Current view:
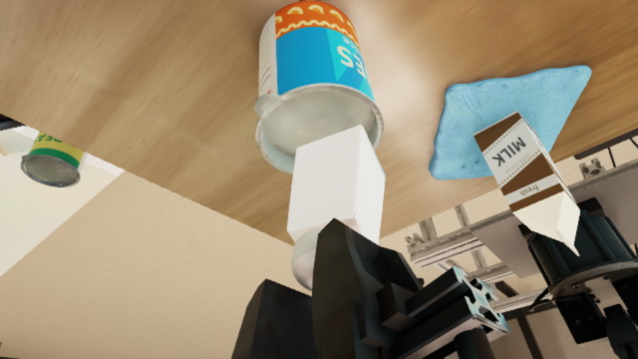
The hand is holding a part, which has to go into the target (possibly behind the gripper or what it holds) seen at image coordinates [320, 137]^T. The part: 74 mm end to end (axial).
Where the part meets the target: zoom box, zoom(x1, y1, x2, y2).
zoom(220, 0, 470, 250)
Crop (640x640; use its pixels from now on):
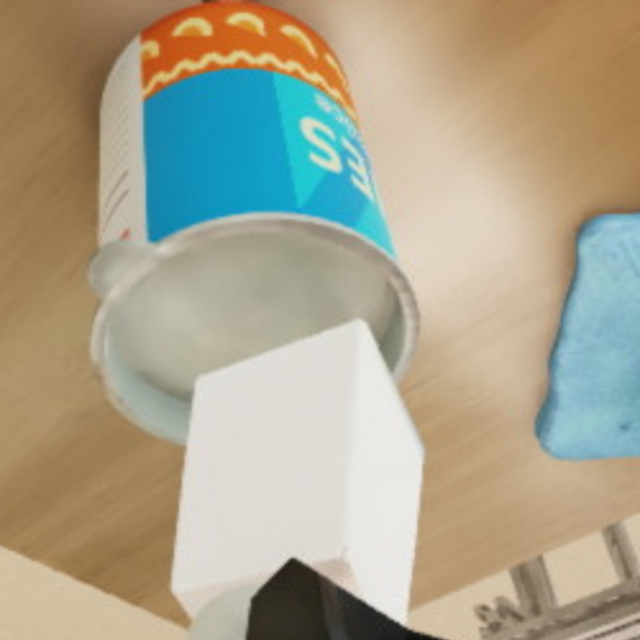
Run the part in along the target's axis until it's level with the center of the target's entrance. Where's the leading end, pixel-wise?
(298,357)
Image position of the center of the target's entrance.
(256,351)
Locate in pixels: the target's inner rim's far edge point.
(272,443)
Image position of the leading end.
(307,413)
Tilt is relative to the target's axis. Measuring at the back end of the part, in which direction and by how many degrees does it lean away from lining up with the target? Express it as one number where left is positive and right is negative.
+8.5°
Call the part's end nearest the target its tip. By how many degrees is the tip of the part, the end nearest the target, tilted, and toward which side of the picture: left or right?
8.5° to the right
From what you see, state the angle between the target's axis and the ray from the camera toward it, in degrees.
45.9
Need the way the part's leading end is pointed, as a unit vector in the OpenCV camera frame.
[0.10, -0.60, 0.80]
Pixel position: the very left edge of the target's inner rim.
(109,373)
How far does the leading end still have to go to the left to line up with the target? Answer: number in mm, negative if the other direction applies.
+8.2
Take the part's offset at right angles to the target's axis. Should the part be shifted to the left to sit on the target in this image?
Yes
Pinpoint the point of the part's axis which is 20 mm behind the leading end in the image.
(301,475)
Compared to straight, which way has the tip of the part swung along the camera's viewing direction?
Away from the camera
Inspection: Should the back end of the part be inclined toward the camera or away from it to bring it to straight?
The back end should be inclined 16.9° away from the camera.
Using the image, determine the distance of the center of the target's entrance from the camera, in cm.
19.0 cm
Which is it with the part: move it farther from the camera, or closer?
Move it closer to the camera, 3.6 mm.
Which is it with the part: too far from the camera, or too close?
Too far from the camera, 3.6 mm.
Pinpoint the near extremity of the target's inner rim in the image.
(236,233)
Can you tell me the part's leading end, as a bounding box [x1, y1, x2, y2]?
[185, 314, 425, 499]
